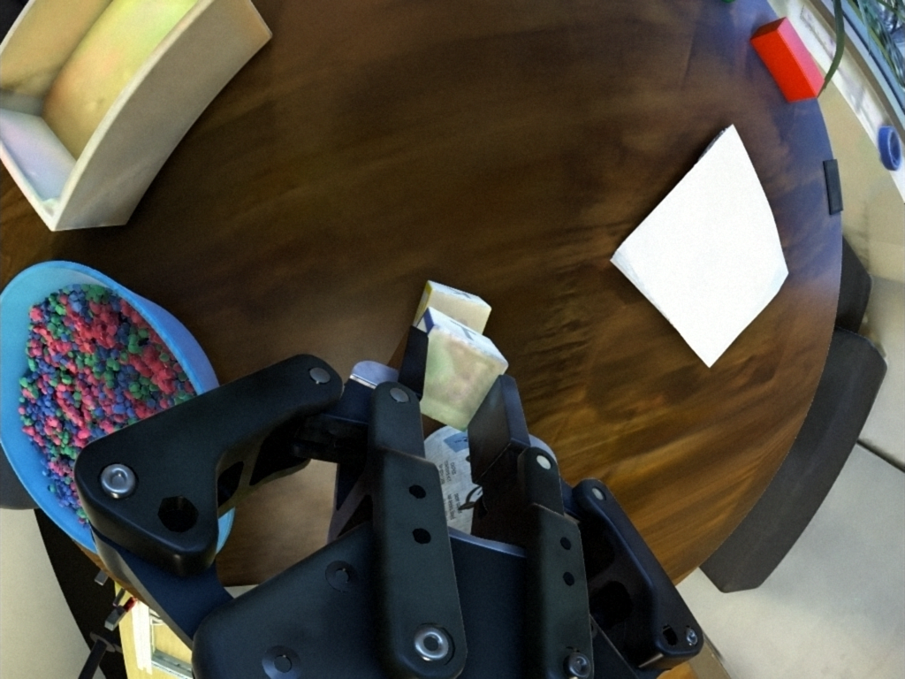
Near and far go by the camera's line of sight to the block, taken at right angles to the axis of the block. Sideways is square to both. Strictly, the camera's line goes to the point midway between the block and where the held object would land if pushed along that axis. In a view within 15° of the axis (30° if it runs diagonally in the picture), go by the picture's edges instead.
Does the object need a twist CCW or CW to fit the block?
It needs an 11° twist CCW.

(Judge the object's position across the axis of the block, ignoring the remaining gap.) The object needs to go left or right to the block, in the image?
Right

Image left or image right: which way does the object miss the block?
Image left

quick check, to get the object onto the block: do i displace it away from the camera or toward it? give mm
toward the camera, 1.6 mm

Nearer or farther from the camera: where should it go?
nearer
